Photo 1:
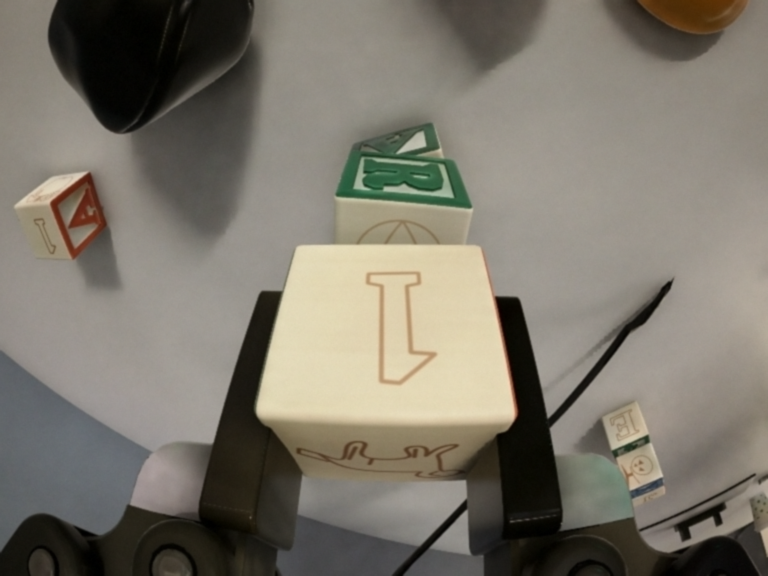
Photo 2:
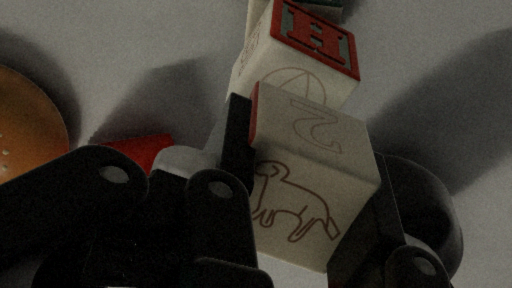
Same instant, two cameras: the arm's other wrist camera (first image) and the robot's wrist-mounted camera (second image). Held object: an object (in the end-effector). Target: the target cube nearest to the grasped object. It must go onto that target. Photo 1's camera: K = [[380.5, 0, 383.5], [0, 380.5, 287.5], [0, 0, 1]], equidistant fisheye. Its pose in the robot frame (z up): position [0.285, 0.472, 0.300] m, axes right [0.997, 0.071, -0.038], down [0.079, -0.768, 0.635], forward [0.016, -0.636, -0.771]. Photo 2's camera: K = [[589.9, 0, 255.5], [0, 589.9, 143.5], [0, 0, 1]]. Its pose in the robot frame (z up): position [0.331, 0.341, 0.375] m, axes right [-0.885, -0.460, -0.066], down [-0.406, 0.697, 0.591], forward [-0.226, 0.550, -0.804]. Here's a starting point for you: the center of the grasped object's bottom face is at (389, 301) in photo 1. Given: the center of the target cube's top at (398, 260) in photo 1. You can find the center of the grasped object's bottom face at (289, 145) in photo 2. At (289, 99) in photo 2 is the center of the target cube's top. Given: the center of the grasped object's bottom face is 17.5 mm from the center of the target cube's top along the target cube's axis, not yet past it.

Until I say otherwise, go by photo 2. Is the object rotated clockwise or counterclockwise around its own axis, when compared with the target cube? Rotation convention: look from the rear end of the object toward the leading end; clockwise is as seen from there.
counterclockwise
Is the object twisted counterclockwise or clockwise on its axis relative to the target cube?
counterclockwise
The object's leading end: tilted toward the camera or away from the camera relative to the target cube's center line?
away
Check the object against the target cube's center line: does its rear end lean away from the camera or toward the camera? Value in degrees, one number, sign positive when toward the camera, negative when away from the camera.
7
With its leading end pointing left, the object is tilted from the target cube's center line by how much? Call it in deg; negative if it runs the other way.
3
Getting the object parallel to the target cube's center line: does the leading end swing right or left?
right
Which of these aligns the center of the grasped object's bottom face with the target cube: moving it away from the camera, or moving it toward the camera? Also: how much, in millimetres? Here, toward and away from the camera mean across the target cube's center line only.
toward, 3.4 mm
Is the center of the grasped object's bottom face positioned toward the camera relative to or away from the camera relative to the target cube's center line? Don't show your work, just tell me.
away
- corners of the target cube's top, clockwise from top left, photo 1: (333, 194), (475, 207), (450, 314), (334, 305)
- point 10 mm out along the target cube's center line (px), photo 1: (397, 288)
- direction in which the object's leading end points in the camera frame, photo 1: [0.03, -0.74, 0.68]
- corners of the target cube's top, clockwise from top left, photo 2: (269, 33), (363, 81), (307, 156), (220, 116)
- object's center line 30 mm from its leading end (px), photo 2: (292, 209)
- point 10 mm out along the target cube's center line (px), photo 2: (289, 118)
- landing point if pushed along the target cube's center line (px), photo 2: (290, 109)
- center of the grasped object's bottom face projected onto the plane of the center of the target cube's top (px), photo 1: (391, 249)
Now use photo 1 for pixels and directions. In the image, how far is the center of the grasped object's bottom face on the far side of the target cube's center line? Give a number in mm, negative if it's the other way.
-3.0
